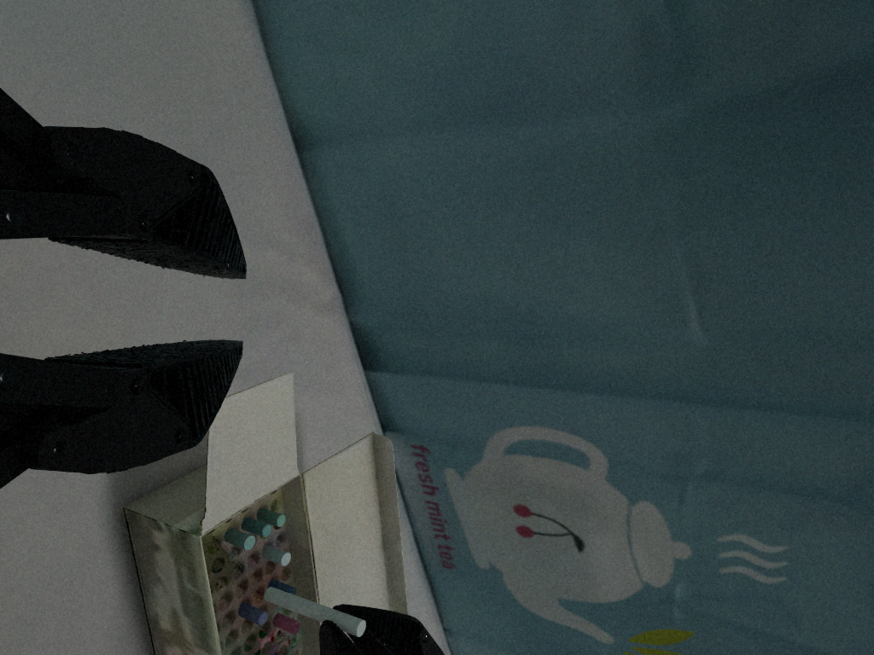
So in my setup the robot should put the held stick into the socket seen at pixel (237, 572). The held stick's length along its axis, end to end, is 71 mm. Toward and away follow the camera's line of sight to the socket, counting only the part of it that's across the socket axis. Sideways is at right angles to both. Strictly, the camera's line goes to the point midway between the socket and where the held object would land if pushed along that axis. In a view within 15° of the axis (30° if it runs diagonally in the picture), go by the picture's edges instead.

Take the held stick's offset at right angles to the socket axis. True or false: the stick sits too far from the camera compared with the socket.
True
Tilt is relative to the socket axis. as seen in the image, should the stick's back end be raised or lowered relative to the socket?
it should be lowered.
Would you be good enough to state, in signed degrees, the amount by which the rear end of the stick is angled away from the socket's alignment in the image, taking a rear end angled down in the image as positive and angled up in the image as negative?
-2°
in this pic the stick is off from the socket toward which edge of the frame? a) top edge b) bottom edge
b
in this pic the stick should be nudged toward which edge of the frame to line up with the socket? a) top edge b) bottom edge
a
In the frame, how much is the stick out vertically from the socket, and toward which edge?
3.9 mm, toward the bottom edge
